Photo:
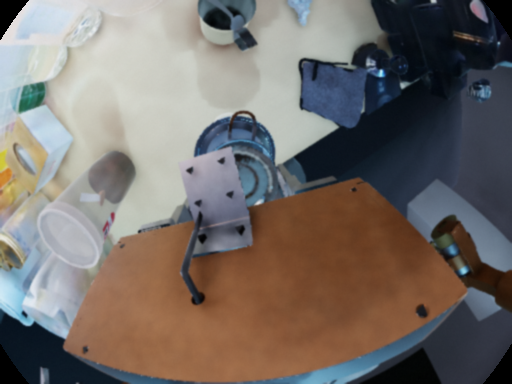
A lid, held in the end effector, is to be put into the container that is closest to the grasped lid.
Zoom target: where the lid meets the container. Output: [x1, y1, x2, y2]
[170, 110, 310, 250]
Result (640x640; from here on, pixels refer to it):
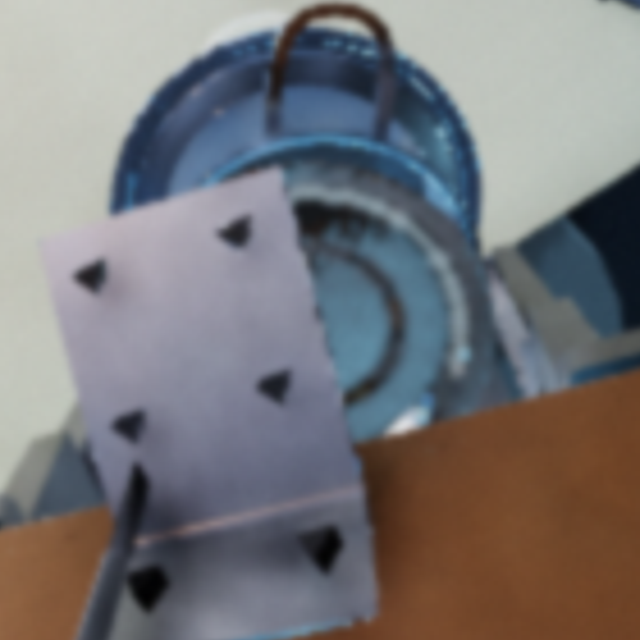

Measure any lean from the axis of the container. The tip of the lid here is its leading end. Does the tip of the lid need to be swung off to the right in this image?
No.

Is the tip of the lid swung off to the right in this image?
Yes.

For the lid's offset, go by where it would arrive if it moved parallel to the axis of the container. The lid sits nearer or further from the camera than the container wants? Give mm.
Further, 3 mm.

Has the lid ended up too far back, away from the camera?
Yes
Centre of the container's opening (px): (320, 293)
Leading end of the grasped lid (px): (309, 327)
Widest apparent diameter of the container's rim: 308 px
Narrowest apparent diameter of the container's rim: 273 px
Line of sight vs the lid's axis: 27°
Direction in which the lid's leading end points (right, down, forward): [-0.07, -0.49, 0.87]
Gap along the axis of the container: 8 mm
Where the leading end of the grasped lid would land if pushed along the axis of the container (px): (305, 309)
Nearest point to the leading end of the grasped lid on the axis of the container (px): (324, 310)
